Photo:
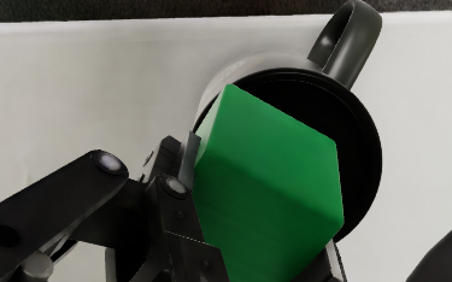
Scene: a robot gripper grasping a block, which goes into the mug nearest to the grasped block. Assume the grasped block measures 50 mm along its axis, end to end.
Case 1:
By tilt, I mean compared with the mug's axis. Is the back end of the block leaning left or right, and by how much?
Left, 10.0°
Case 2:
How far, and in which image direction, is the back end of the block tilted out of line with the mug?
10.0° to the left
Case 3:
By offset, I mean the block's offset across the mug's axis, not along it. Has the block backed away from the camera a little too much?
No
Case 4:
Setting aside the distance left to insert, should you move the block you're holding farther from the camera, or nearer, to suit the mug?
Farther
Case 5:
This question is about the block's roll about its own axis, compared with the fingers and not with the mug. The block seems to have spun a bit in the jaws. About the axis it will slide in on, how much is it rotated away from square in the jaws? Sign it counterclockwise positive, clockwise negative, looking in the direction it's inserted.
6.1°
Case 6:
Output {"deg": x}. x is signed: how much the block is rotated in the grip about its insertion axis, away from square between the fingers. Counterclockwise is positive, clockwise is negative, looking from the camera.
{"deg": 6.1}
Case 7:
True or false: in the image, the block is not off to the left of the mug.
False
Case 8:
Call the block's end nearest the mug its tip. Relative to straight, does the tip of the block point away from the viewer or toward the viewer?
toward
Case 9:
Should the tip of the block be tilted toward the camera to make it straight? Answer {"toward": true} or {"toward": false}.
{"toward": false}
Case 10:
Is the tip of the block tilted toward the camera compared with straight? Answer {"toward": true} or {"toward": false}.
{"toward": true}
